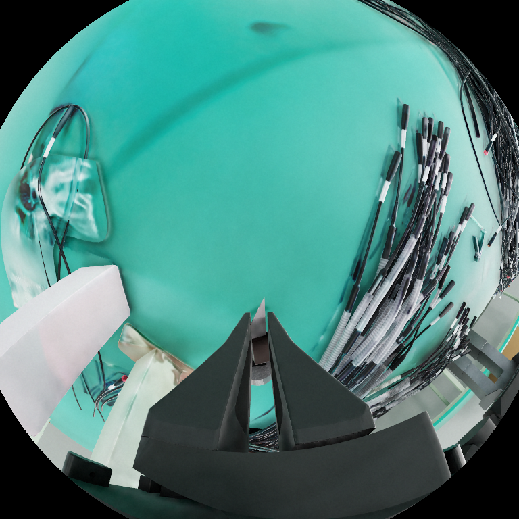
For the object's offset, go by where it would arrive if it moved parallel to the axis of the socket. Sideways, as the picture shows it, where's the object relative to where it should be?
Too far right

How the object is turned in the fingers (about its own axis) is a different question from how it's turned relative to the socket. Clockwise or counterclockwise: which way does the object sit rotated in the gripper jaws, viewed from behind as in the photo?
Counterclockwise

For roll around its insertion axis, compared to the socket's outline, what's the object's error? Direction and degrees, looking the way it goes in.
Counterclockwise 11°

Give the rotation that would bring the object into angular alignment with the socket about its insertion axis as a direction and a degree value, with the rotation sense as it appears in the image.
clockwise 11 deg

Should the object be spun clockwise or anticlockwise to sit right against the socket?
clockwise

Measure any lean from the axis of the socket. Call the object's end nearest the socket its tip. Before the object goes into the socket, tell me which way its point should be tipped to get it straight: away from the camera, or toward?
Away

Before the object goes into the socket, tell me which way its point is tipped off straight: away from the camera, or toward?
Toward
